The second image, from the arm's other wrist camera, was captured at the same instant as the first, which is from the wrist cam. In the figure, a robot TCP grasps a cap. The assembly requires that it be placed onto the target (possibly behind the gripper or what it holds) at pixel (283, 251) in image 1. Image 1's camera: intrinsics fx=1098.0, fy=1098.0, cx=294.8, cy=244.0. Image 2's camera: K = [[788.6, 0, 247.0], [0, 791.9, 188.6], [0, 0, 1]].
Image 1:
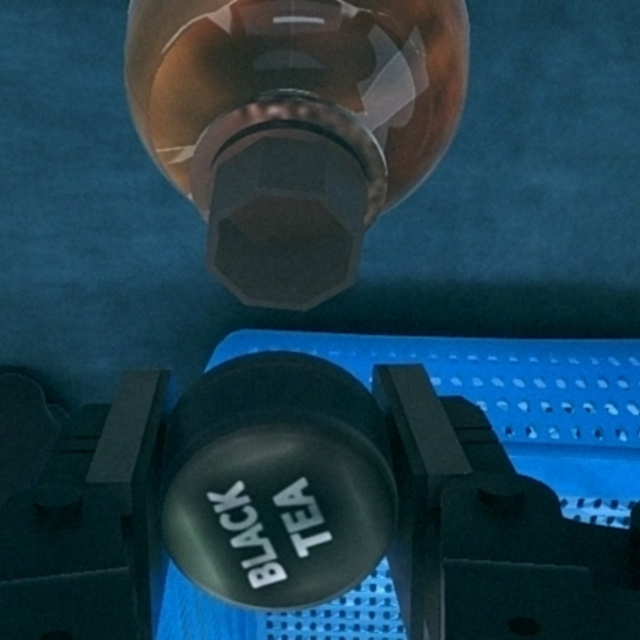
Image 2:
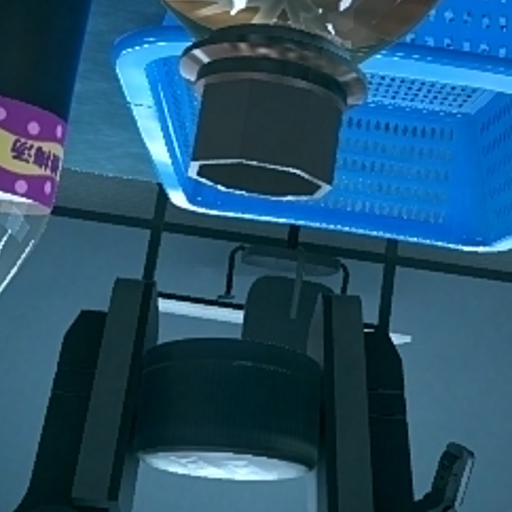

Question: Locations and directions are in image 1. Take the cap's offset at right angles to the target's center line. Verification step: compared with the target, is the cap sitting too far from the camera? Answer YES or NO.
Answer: YES
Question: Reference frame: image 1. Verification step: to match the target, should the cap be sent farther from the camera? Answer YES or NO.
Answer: NO
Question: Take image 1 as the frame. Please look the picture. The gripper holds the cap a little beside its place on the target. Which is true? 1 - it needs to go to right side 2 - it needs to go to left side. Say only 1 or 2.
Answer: 2
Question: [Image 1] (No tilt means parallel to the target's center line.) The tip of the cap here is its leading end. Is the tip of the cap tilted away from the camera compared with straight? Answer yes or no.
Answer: yes
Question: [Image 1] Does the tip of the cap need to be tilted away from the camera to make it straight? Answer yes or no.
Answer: no
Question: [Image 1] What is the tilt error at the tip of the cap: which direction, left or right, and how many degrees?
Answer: Left, 3.3°
